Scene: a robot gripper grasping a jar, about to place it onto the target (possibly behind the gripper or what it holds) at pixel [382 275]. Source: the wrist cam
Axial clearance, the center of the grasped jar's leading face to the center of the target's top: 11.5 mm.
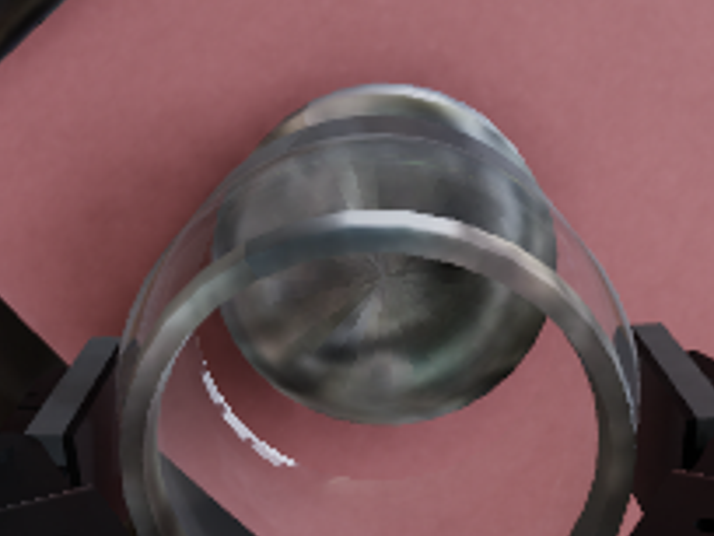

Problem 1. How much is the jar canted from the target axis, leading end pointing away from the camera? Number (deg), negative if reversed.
1
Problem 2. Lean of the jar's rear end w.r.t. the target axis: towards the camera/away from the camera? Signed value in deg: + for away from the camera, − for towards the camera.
-1
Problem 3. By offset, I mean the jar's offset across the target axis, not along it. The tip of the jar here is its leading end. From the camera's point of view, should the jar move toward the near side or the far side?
Toward the near side.
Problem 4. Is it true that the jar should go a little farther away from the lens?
No
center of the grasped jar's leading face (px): (378, 318)
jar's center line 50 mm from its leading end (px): (377, 436)
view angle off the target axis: 17 degrees
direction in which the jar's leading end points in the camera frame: [-0.02, -0.16, 0.99]
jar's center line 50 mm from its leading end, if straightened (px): (372, 440)
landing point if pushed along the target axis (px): (379, 298)
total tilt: 1 degree
